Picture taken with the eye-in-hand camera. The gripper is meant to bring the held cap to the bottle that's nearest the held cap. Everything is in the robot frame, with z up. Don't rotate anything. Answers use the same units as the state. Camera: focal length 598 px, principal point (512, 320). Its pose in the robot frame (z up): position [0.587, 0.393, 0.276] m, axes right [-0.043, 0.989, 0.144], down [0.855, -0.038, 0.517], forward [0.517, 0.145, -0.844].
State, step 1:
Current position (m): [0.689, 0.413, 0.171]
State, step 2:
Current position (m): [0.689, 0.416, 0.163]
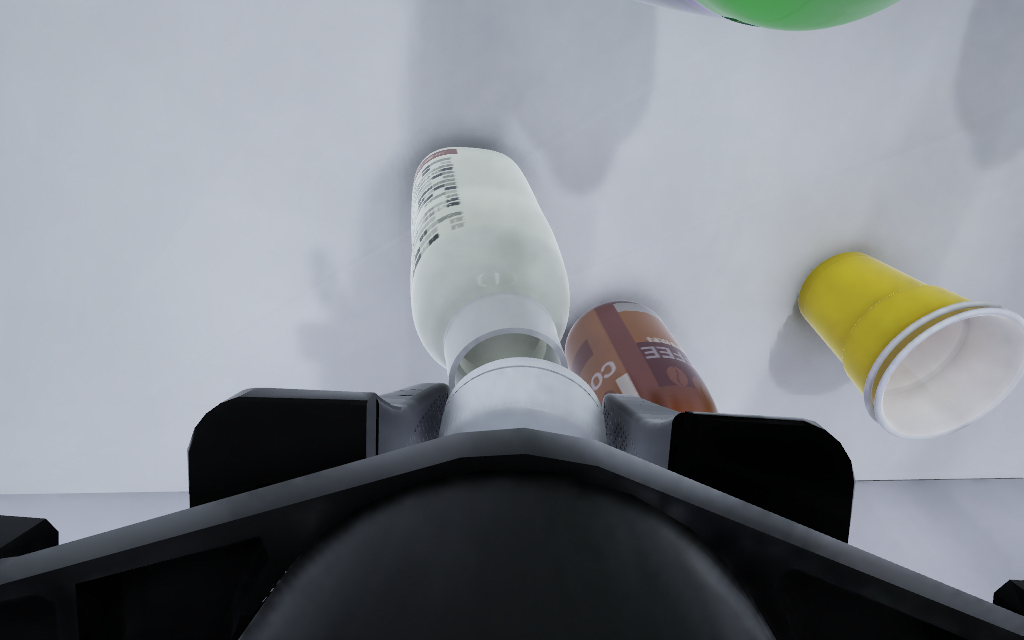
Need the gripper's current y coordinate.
0.416
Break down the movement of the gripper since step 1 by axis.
[0.000, 0.003, -0.008]
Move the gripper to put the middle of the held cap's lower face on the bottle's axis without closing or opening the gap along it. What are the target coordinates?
[0.692, 0.416, 0.163]
